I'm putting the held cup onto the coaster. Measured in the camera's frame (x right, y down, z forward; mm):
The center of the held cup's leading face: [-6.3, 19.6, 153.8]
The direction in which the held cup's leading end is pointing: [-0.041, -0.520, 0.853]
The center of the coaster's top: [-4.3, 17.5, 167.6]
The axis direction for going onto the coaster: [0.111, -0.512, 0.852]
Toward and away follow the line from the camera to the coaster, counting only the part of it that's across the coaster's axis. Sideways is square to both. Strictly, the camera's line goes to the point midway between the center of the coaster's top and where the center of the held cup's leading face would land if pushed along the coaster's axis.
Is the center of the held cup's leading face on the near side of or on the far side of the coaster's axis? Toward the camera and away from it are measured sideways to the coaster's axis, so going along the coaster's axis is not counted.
near side
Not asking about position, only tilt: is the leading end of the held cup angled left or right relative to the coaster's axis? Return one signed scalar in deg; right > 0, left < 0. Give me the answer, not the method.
-9
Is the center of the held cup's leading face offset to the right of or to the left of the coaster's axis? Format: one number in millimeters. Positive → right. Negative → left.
-1.6
